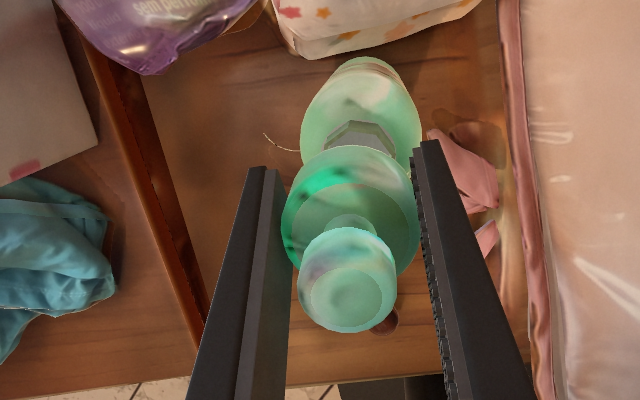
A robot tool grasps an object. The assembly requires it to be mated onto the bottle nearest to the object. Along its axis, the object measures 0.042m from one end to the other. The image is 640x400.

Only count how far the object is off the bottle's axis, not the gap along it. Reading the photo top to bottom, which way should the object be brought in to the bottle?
Toward the bottom

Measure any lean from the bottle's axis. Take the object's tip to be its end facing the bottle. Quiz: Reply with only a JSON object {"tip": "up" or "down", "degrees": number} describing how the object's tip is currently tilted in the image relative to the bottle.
{"tip": "up", "degrees": 5}
